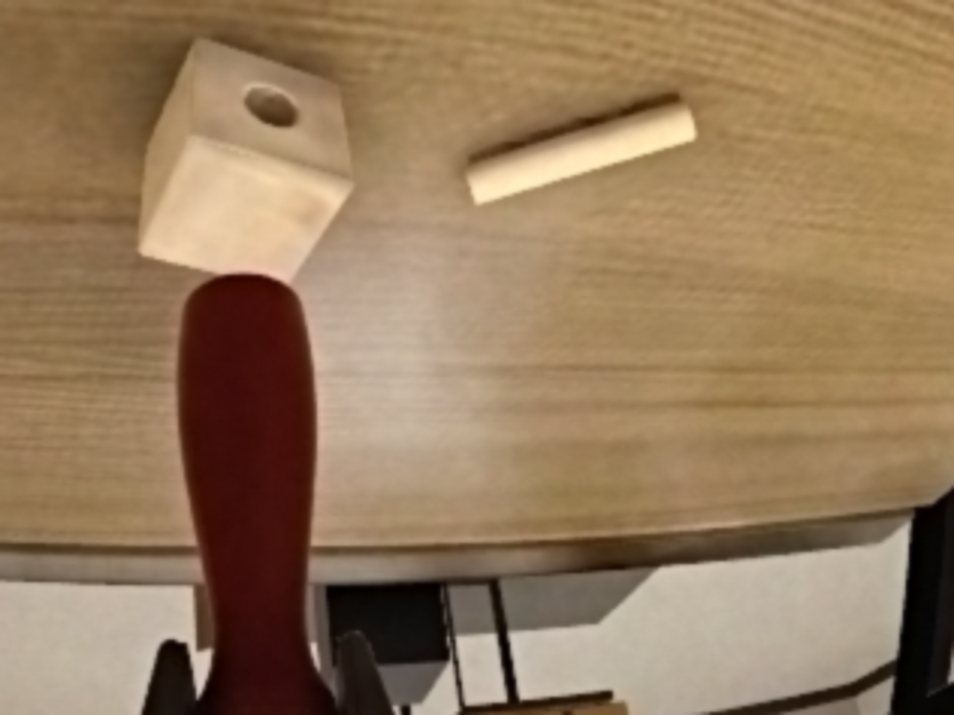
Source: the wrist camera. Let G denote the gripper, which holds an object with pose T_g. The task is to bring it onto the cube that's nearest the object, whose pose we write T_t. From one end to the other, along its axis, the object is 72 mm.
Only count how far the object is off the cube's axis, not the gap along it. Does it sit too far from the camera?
No.

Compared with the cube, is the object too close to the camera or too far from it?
Too close

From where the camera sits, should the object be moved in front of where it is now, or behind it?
behind
